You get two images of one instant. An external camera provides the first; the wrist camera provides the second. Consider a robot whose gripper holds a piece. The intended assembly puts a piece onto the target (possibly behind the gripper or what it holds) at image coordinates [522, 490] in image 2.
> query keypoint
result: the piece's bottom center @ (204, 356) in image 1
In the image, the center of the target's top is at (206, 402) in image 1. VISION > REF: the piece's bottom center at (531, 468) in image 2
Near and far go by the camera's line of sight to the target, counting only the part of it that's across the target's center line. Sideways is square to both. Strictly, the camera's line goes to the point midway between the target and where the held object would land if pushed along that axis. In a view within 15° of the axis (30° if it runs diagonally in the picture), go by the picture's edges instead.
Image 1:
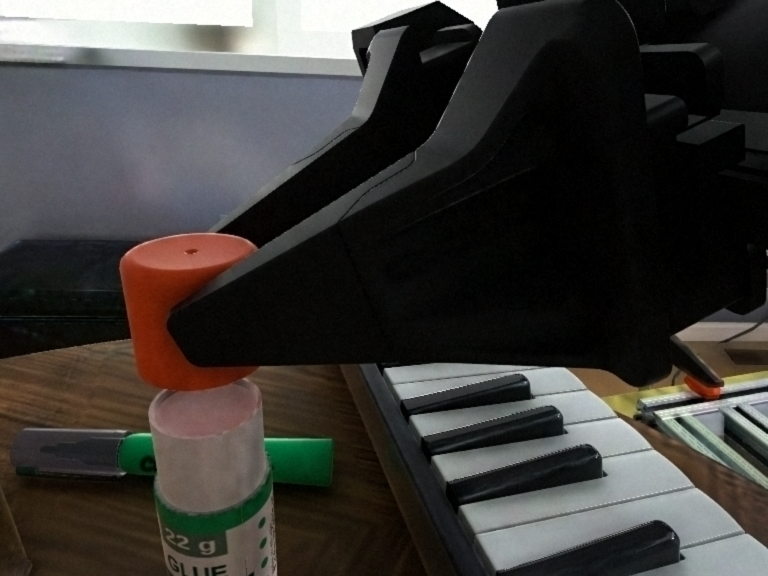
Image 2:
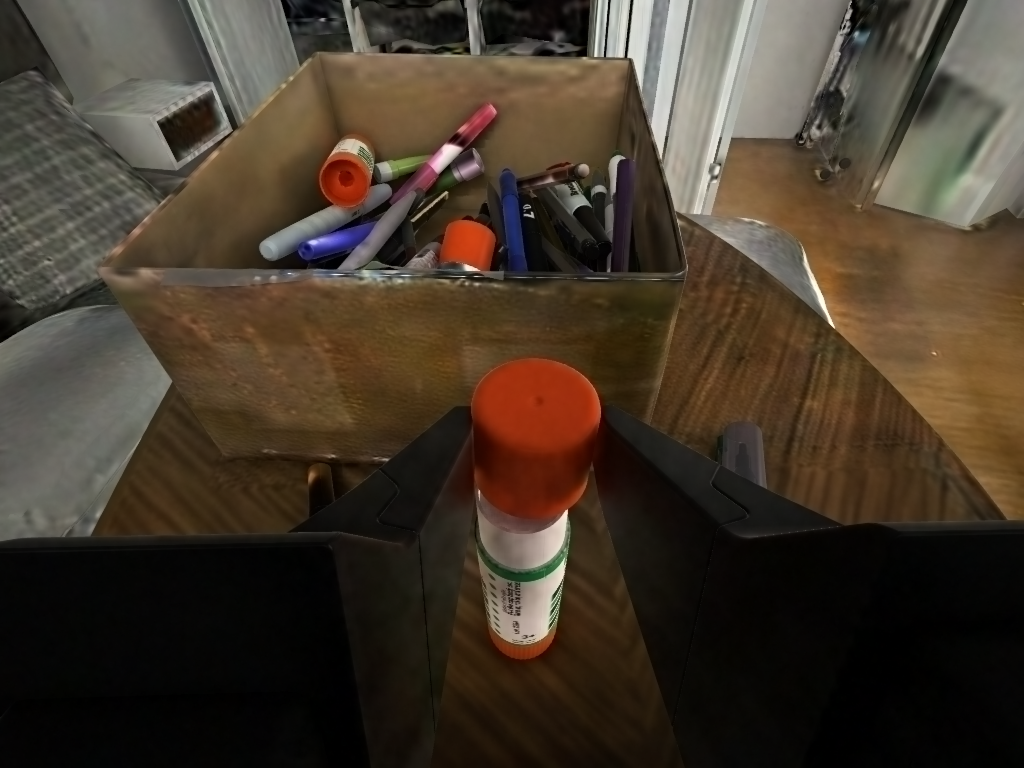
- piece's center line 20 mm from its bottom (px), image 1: (193, 266)
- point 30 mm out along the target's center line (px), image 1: (192, 273)
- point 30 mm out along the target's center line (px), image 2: (522, 411)
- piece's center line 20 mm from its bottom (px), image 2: (535, 410)
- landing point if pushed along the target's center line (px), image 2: (530, 491)
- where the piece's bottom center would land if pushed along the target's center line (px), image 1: (209, 397)
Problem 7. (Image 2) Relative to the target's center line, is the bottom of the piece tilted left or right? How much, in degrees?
left, 2 degrees
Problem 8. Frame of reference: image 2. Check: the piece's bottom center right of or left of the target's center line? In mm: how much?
right, 1.9 mm
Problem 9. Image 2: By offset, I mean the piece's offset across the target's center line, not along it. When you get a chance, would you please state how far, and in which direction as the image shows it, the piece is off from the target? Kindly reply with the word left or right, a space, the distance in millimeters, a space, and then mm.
right 1.9 mm
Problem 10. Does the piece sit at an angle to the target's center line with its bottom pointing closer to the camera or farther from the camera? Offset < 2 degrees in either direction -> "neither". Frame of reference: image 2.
neither
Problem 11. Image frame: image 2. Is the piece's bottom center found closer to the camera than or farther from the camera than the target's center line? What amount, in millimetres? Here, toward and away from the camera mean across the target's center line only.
closer, 0.4 mm
